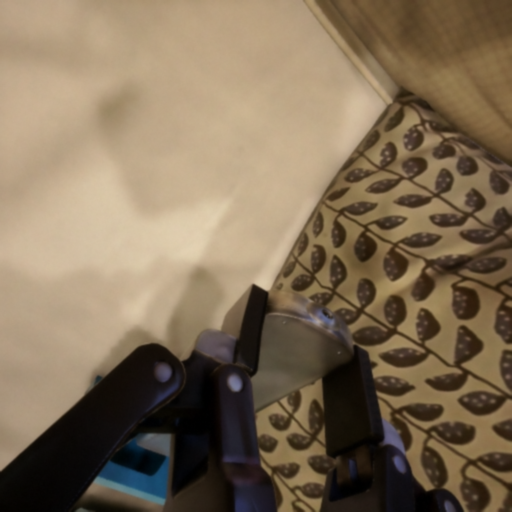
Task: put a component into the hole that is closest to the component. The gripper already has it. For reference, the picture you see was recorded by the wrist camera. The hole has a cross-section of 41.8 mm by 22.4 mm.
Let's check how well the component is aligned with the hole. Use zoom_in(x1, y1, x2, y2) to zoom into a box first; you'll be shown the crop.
zoom_in(80, 382, 210, 512)
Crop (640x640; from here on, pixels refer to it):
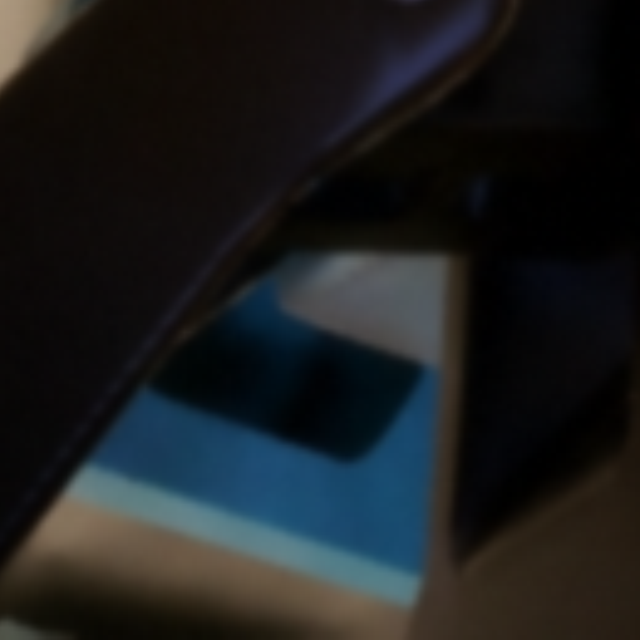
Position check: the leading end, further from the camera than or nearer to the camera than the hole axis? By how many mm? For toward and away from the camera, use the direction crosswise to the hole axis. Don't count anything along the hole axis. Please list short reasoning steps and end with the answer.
Leading end at (363, 300), hole at (290, 331)
Gap along the axis ≈ 2.1 mm
Pushed straight in, it lands at (356, 301)
Its miss has a component of 64.1 px further from the camera
Scale that way ≈ 6.99 px/mm
Offset = 64.1 / 6.99 = 9.2 mm
Answer: further, 9.2 mm
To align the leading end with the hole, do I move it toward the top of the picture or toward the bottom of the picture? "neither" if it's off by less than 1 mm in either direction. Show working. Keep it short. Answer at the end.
Leading end at (363, 300), hole at (290, 331)
Gap along the axis ≈ 2.1 mm
Pushed straight in, it lands at (356, 301)
Its miss has a component of 25.5 px toward the top of the picture
Scale that way ≈ 8.68 px/mm
Offset = 25.5 / 8.68 = 2.9 mm
Answer: down
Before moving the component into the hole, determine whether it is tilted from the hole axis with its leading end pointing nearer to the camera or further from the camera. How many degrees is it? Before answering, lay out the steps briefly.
Leading end at (363, 300)
10 mm back along its center line: (392, 279)
If it were straight, that would be at (402, 297)
The difference has a component of 9.7 px nearer to the camera
At about 6.88 px/mm, that's 9.7 / 6.88 = 1.4 mm
Its back end leans asin(1.4 / 10) = 8° that way, so its leading end points further from the camera
Answer: further, 8°
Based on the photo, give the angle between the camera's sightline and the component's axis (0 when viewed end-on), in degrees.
24°
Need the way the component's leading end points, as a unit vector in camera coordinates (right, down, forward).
[-0.56, 0.60, 0.57]
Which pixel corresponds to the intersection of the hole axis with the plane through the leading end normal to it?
(297, 330)
